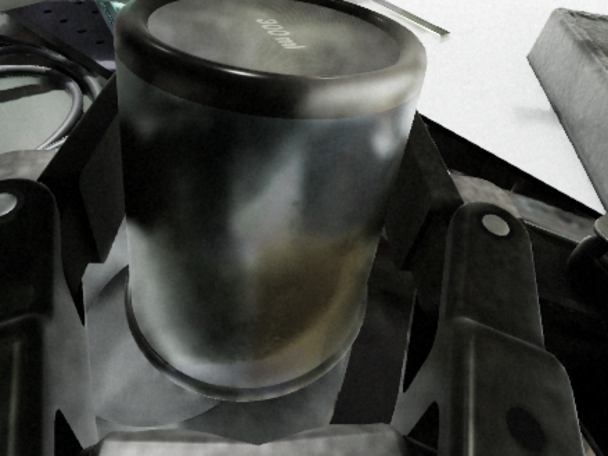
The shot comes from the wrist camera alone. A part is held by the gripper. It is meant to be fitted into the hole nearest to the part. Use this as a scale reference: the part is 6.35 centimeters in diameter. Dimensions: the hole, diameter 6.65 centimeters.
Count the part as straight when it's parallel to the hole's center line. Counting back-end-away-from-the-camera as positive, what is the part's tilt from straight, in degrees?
6 degrees
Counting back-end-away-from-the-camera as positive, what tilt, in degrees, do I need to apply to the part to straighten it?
-6 degrees
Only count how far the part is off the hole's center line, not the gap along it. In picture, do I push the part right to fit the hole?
No
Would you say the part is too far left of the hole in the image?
No
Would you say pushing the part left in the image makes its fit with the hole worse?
No
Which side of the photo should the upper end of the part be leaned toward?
The left.
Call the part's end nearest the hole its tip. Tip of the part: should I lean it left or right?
Right.
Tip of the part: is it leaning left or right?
Left.
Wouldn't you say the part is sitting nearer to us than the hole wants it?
Yes
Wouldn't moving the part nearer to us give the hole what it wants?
No
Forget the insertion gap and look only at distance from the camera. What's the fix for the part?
Move it away from the camera.
